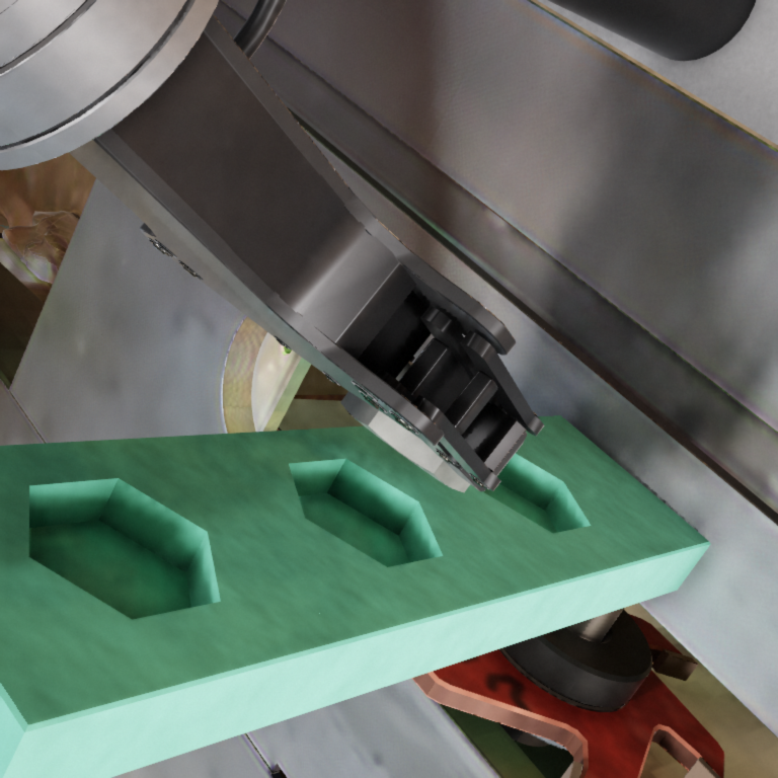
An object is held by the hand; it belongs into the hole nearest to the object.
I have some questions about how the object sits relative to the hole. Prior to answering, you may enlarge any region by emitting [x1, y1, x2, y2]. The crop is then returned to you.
[230, 330, 550, 650]
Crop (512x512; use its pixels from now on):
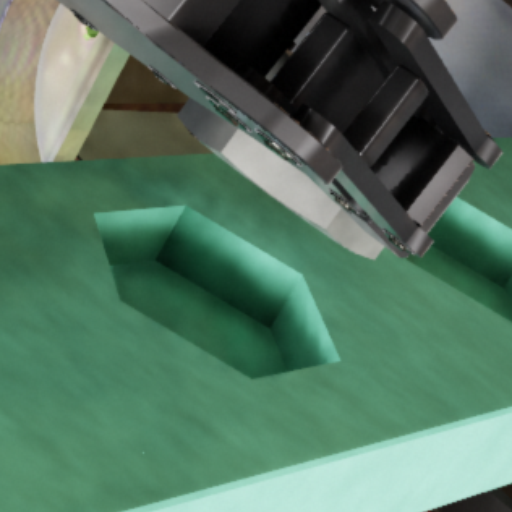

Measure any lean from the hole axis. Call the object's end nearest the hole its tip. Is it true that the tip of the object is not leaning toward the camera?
No

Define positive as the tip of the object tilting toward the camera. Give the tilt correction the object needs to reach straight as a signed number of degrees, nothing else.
-22

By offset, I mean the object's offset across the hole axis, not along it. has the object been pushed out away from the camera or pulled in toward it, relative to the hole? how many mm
pushed out away from the camera, 13.5 mm

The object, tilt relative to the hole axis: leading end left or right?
left

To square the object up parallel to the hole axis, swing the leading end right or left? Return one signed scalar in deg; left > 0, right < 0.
-6
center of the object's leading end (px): (272, 191)
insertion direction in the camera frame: [-0.46, 0.81, 0.37]
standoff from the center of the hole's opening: 12.2 mm
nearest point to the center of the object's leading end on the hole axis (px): (253, 223)
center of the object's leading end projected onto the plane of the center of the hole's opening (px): (236, 252)
